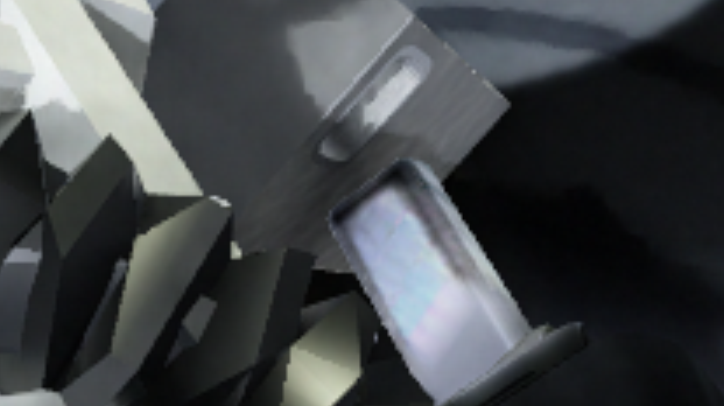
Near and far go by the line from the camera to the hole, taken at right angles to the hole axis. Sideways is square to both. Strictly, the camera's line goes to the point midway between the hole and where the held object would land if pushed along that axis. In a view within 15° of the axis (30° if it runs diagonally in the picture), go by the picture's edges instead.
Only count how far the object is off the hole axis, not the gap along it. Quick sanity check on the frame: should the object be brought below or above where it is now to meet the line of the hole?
Above

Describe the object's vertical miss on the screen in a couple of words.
Too far down

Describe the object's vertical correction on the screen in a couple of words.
Move it up

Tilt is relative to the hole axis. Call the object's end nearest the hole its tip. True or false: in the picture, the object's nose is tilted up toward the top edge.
True
